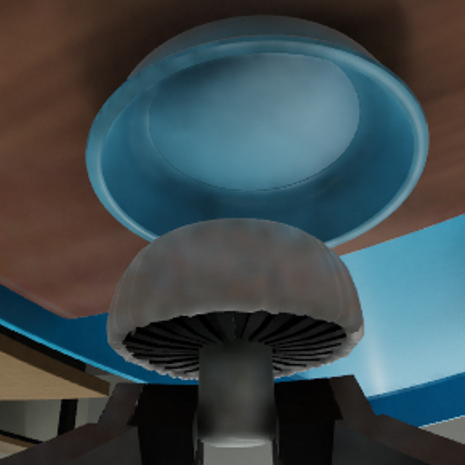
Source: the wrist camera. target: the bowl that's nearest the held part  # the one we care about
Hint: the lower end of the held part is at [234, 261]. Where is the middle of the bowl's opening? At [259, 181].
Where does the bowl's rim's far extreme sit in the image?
[260, 257]
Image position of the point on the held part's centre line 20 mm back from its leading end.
[236, 358]
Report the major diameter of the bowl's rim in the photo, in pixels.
316
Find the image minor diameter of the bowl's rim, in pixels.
200
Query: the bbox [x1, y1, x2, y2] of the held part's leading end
[143, 211, 325, 297]
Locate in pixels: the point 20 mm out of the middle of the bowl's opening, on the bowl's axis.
[265, 266]
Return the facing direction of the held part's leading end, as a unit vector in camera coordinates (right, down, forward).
[0.01, -0.70, 0.71]
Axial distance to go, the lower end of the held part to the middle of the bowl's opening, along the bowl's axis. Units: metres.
0.0166 m
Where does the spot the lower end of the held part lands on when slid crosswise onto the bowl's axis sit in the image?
[264, 250]
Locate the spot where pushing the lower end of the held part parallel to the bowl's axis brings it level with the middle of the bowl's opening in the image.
[232, 193]
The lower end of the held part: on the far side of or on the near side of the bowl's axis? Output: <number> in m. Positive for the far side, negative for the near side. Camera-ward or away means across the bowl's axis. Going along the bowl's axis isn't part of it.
+0.0038
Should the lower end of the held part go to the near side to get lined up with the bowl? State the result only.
Yes
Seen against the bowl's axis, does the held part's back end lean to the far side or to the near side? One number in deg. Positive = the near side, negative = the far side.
0
